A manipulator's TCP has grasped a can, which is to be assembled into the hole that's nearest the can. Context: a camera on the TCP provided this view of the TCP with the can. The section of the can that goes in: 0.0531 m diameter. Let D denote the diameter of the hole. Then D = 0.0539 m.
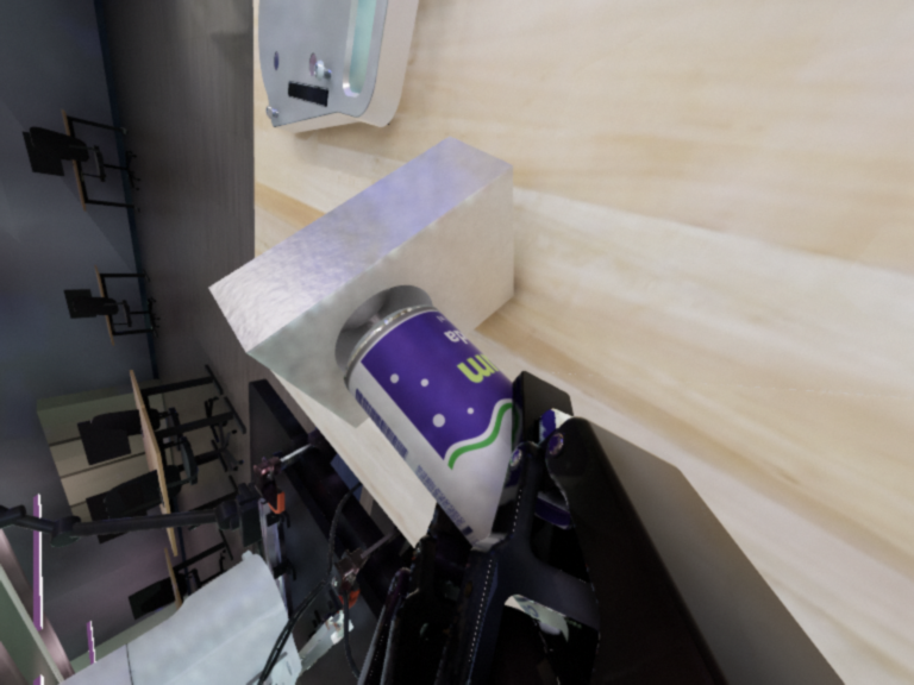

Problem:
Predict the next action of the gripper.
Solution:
Tilt the can's tail end 11° toward the viewer, pivoting on its leading end. Shift the can 2.5 mm to the right and 3.7 mm away from the viewer. Then slide it straight in.
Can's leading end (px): [389, 343]
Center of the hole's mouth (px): [388, 334]
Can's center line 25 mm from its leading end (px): [424, 382]
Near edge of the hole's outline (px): [361, 304]
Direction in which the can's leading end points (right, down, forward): [-0.67, -0.67, 0.30]
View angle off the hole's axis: 53°
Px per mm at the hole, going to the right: 2.1
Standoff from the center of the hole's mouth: 6.7 mm
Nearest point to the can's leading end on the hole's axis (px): [396, 343]
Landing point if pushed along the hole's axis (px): [381, 334]
